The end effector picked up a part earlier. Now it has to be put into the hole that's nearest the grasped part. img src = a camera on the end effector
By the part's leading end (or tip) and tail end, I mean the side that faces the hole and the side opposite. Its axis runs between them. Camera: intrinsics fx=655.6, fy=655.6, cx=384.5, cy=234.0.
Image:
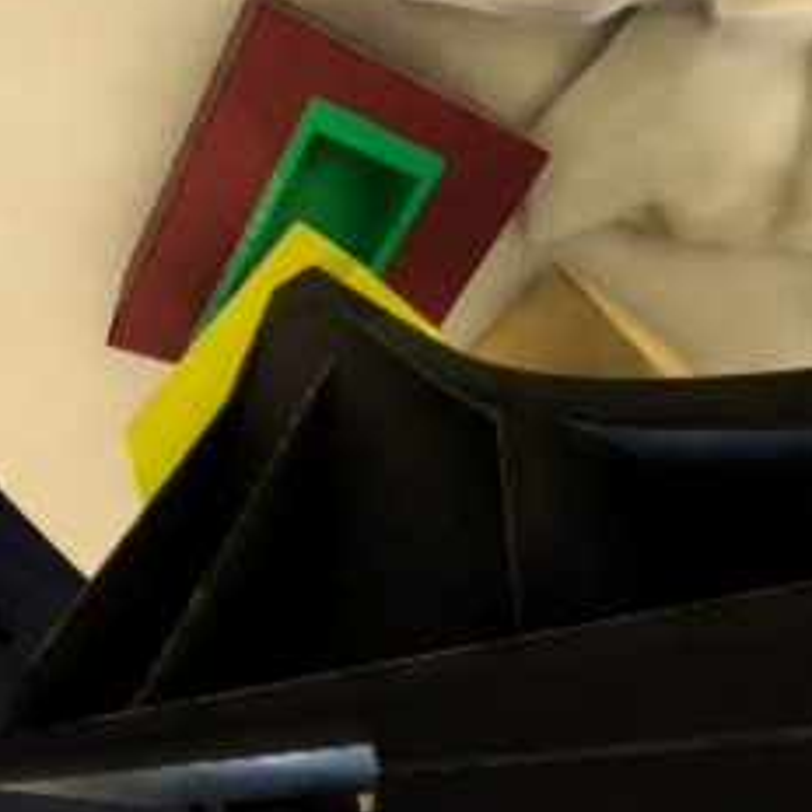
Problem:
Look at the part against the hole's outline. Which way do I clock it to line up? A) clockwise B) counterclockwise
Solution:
B
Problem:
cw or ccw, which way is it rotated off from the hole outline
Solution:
cw
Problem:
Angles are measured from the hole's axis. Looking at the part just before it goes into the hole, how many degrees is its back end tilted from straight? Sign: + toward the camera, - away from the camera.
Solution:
+7°
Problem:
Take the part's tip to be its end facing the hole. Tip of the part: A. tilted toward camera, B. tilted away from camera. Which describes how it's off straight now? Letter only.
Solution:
B
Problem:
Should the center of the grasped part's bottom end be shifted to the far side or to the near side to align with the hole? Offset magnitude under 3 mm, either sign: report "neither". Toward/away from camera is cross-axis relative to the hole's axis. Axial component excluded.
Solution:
Near side
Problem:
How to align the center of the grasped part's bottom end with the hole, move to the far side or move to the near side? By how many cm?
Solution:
0.94 cm to the near side
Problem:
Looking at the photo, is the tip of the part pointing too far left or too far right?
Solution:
It's pointing too far left.
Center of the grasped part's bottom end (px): (258, 354)
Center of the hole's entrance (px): (314, 254)
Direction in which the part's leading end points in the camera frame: [-0.48, -0.28, 0.83]
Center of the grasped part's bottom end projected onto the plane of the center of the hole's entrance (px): (253, 296)
